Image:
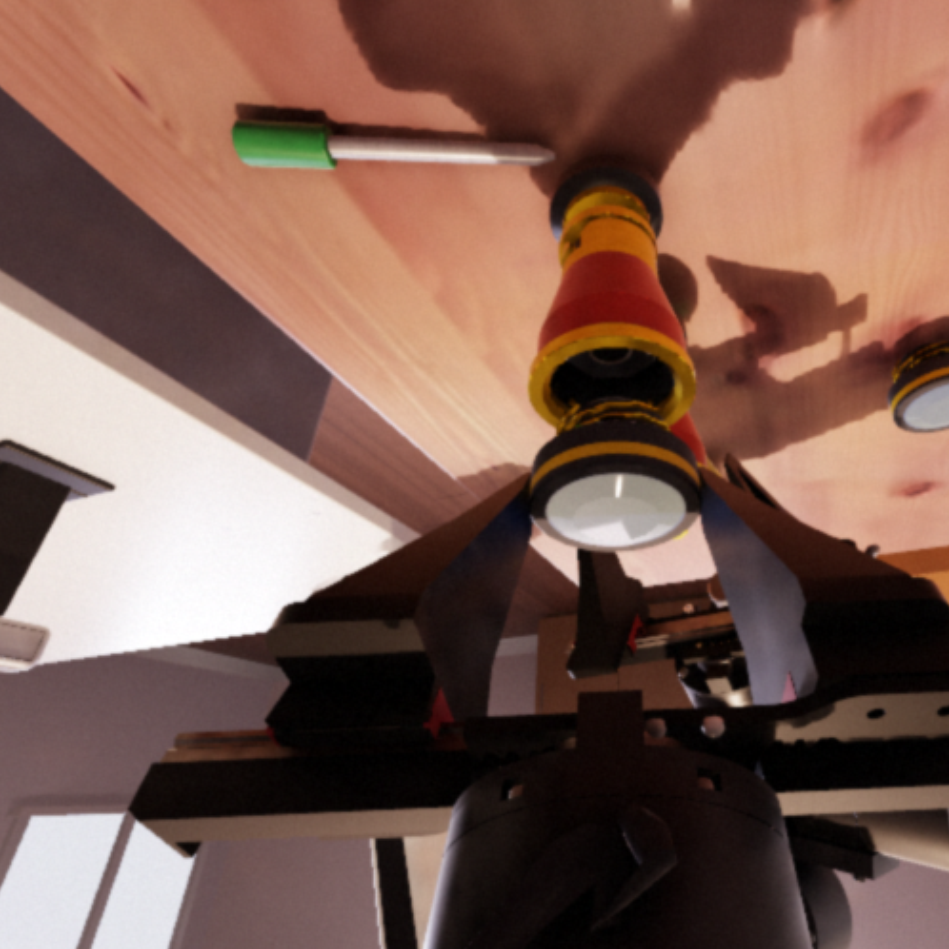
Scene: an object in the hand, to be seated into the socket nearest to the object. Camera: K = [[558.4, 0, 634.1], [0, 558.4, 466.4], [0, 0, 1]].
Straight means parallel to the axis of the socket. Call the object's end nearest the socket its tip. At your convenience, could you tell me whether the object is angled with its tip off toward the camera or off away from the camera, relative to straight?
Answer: Away
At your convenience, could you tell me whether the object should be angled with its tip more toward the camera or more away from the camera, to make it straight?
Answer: Toward
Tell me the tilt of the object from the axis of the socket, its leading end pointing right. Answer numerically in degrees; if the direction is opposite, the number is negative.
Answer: 0
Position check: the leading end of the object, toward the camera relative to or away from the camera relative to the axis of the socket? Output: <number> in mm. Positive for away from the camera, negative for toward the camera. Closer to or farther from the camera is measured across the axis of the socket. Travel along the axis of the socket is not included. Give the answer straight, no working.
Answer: 11.5
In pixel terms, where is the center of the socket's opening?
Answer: [612, 395]
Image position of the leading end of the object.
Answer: [613, 424]
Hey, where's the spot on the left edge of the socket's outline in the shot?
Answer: [544, 397]
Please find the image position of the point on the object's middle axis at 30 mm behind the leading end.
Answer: [615, 499]
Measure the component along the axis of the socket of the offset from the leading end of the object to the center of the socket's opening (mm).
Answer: 3.2 mm
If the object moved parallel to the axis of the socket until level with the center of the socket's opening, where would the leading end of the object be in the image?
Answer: [613, 416]
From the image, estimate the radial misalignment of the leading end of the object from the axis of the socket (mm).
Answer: 11.5 mm
